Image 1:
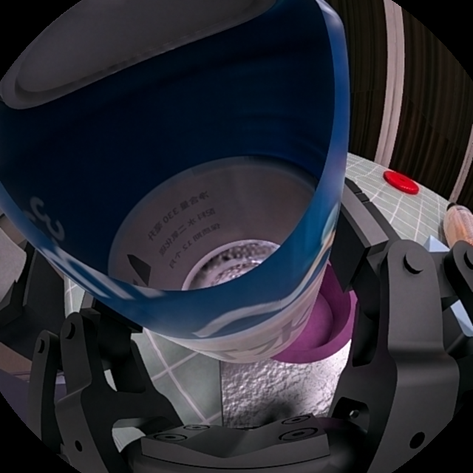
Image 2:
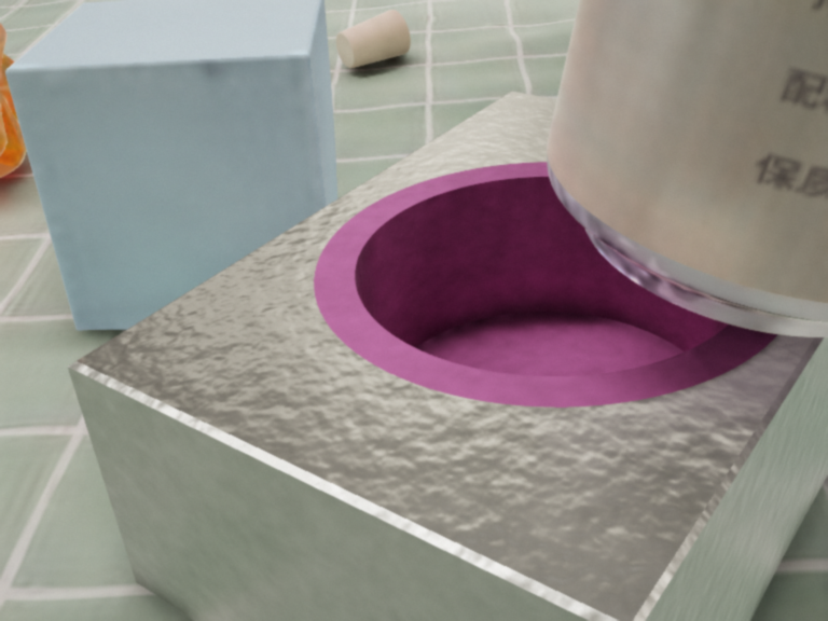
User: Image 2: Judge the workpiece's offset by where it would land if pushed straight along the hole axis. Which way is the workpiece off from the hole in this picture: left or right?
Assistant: right
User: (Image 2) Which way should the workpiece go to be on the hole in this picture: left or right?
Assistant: left
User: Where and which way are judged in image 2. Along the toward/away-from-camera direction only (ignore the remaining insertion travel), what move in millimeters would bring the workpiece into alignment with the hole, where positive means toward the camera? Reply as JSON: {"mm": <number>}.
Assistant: {"mm": -7.2}
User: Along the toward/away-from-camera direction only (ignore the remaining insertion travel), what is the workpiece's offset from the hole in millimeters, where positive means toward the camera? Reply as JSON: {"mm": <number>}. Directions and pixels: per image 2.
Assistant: {"mm": 7.2}
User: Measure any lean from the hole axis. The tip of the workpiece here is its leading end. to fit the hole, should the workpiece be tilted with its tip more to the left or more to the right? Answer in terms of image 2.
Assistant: right
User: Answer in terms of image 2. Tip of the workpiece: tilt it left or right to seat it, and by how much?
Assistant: Right by 11.3°
